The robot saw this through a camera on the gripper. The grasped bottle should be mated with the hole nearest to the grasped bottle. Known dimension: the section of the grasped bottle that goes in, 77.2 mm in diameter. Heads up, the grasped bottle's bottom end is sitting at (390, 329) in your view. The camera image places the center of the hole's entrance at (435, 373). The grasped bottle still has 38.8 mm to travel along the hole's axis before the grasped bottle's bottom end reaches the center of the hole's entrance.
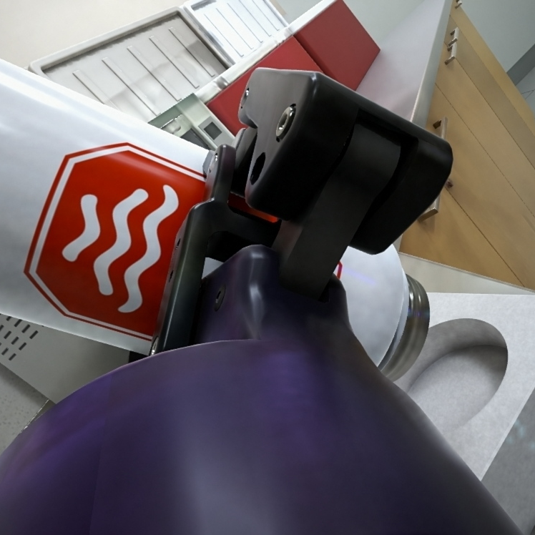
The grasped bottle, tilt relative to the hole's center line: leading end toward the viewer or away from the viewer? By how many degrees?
6° away
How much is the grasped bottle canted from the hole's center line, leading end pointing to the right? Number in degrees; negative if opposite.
23
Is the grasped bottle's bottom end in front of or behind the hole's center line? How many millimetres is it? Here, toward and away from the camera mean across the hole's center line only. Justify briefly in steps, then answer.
Leading end at (390, 329), hole at (435, 373)
Gap along the axis ≈ 38.8 mm
Pushed straight in, it lands at (435, 376)
Its miss has a component of 2.4 px toward the viewer
Scale that way ≈ 1.26 px/mm
Offset = 2.4 / 1.26 = 1.9 mm
Final answer: 1.9 mm in front
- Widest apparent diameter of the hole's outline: 148 px
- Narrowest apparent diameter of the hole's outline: 99 px
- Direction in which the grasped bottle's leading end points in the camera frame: [0.90, 0.33, 0.29]
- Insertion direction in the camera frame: [0.69, 0.68, 0.26]
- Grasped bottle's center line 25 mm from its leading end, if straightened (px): (359, 297)
